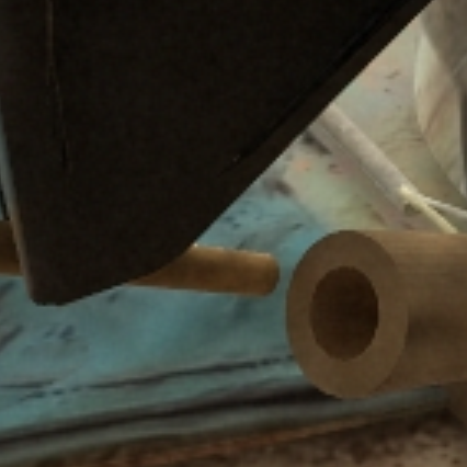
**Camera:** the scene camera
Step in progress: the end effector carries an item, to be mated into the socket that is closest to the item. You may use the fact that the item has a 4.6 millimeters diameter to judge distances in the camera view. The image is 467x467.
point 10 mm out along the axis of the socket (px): [273, 317]
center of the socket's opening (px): [343, 312]
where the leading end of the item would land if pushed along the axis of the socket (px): [275, 275]
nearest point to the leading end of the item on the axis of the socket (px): [333, 313]

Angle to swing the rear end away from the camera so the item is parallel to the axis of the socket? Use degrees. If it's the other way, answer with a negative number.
-1
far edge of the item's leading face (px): [250, 276]

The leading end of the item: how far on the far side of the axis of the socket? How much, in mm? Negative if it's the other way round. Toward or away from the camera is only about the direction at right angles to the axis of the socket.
9.8

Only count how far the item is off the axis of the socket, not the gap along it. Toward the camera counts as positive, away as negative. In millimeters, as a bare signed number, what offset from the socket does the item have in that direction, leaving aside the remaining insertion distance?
-9.8
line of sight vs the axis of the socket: 41°
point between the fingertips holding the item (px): [177, 219]
